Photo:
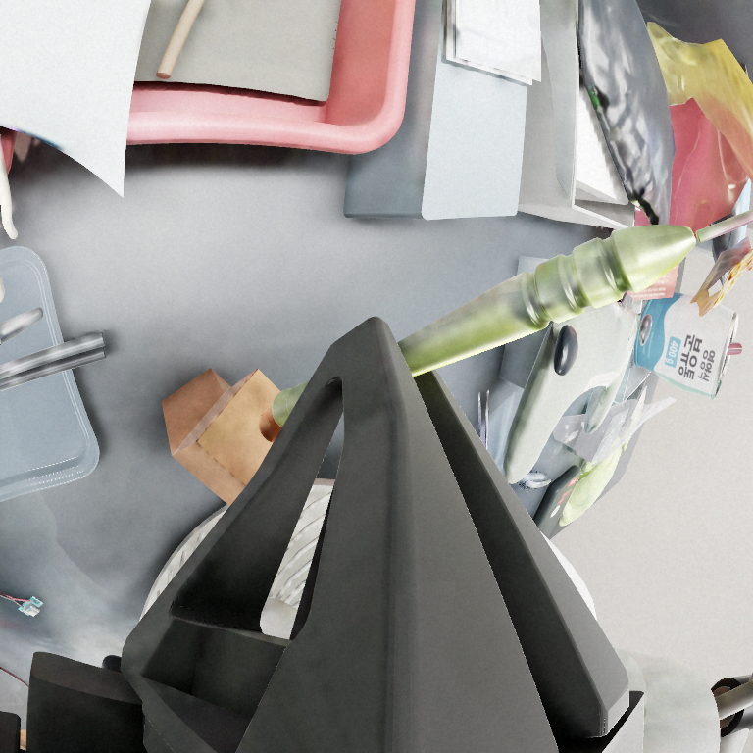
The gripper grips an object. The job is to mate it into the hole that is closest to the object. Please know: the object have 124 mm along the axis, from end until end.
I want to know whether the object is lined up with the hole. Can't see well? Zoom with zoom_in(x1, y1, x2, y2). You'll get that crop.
zoom_in(190, 380, 310, 500)
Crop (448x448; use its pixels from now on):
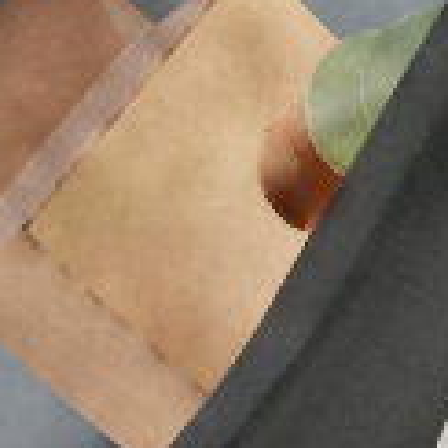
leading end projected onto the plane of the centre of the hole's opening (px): [269, 156]
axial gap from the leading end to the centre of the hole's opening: 15.0 mm
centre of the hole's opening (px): [319, 165]
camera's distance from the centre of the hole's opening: 12.1 cm
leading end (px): [359, 115]
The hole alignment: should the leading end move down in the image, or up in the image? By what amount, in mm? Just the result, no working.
down, 2.3 mm
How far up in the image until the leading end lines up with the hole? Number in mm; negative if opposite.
-2.3
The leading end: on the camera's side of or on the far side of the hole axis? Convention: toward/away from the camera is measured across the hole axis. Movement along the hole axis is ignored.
camera's side
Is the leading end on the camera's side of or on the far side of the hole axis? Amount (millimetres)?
camera's side, 4.0 mm
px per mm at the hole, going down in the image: 12.1
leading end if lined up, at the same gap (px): [413, 125]
